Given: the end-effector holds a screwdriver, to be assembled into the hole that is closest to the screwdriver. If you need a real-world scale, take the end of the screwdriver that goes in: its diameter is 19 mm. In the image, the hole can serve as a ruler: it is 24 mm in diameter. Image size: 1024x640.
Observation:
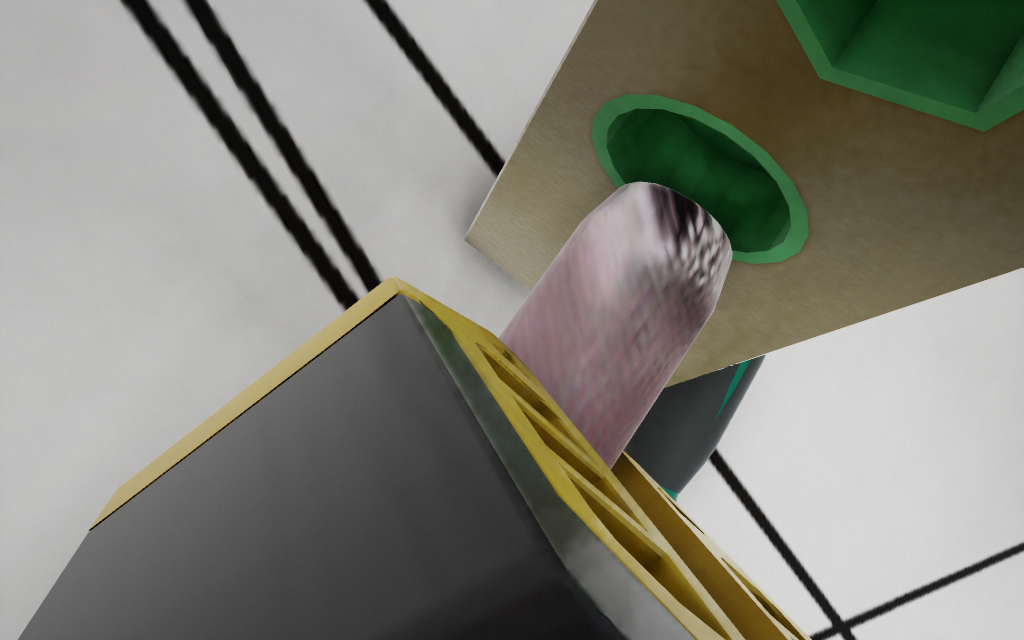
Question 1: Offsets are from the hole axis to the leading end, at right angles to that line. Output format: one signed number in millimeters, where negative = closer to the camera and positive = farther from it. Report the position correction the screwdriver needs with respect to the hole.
-6.4
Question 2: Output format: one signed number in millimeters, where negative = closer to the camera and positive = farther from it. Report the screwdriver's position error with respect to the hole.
6.4
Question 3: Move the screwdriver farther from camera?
No
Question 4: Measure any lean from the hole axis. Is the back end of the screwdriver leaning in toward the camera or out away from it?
away
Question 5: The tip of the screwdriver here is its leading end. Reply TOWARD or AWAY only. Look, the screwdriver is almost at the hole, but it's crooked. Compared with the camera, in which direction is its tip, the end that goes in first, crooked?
TOWARD
